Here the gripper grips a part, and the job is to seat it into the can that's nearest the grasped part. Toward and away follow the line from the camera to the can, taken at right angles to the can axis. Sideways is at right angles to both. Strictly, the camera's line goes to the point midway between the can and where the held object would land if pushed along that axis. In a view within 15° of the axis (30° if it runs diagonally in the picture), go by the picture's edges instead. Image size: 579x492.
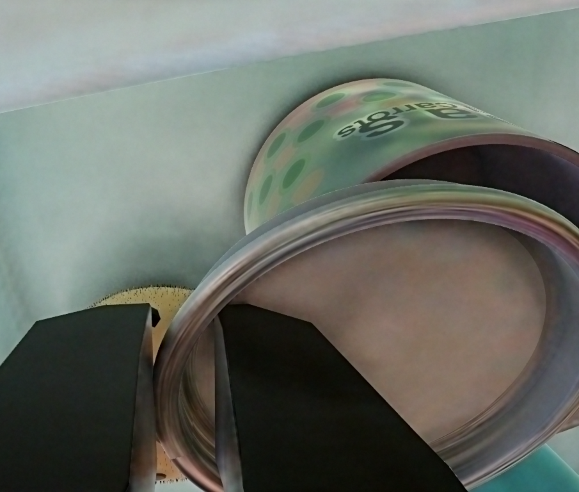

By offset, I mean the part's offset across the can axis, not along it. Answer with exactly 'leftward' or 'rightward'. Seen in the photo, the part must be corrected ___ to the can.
rightward

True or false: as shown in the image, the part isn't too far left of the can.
False

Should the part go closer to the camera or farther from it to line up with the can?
Farther

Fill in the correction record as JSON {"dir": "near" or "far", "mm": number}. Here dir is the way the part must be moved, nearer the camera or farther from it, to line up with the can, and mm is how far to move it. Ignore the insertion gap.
{"dir": "far", "mm": 11.9}

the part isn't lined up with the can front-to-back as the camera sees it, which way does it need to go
back, away from the camera

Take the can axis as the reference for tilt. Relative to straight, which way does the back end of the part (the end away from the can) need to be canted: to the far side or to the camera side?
Camera side

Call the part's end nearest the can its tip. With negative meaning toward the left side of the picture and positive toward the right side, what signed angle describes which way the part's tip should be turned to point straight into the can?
-6°

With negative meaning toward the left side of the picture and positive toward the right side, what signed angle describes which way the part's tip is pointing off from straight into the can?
+6°

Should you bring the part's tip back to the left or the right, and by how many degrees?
The left, 6°
